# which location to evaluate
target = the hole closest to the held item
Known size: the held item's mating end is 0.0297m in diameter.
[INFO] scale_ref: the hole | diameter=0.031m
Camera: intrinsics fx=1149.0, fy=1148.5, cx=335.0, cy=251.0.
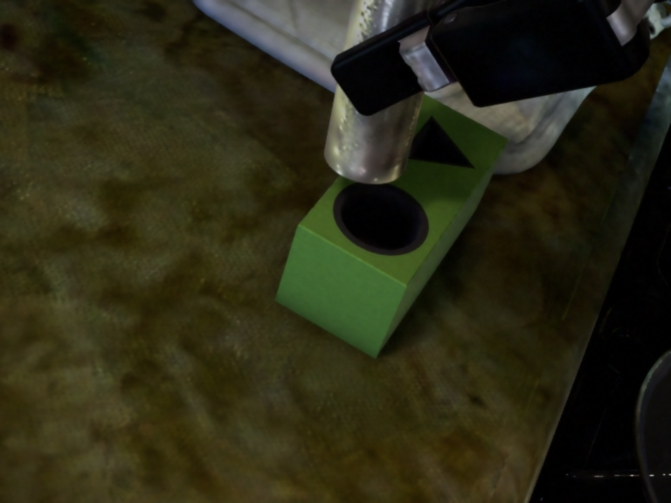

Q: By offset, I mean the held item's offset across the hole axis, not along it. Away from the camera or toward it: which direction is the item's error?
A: Away from the camera.

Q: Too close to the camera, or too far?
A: Too far.

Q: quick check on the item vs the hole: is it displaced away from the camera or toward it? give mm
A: away from the camera, 1.3 mm

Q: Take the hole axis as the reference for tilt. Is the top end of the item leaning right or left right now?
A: Left

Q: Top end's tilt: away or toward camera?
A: away

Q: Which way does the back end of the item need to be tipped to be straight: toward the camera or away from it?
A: The back end needs to be tipped toward the camera.

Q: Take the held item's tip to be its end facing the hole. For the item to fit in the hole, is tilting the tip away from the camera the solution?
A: Yes

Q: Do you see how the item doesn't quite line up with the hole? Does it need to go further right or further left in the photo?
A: It needs to go further right.

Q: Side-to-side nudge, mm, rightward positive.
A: 12.7 mm
